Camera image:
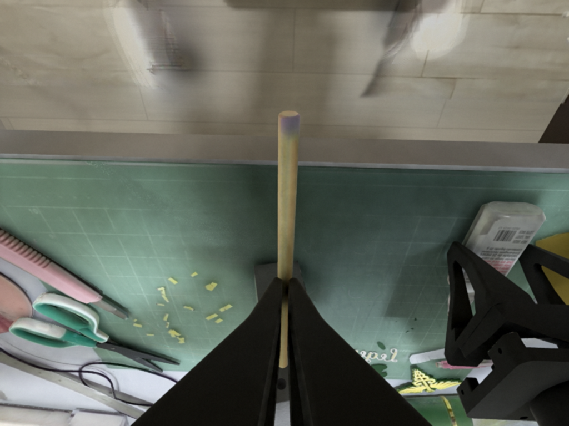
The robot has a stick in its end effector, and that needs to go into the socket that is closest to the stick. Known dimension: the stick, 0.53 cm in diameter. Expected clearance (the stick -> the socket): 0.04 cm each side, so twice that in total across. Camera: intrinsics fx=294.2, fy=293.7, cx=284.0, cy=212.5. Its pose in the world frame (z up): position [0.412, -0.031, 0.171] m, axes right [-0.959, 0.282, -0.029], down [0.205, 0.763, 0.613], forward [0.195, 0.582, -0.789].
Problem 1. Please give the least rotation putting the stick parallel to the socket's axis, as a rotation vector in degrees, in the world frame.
[0, 0, 0]
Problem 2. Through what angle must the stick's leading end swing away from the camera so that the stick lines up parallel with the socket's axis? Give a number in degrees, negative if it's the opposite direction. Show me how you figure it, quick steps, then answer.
If it were straight, the stick would be seen about 25° from end-on
It's seen about 25° from end-on
Its back end leans 25 - 25 = 0°
Answer: 0
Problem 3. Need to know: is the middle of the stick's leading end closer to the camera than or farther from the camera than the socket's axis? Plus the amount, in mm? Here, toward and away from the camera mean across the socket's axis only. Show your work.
Leading end at (282, 363), socket at (281, 383)
Gap along the axis ≈ 29.2 mm
Pushed straight in, it lands at (282, 387)
Its miss has a component of 3.6 px closer to the camera
Scale that way ≈ 1.89 px/mm
Offset = 3.6 / 1.89 = 1.9 mm
Answer: Closer, 1.9 mm
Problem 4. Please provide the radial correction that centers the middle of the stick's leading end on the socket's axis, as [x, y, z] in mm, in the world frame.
[0.6, -0.2, -1.9]
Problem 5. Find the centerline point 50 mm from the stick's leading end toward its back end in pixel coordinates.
(284, 303)
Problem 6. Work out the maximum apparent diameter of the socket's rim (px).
12 px
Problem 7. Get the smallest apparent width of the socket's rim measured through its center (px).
11 px
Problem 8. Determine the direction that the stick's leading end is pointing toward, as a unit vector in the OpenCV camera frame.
[-0.02, 0.79, 0.61]
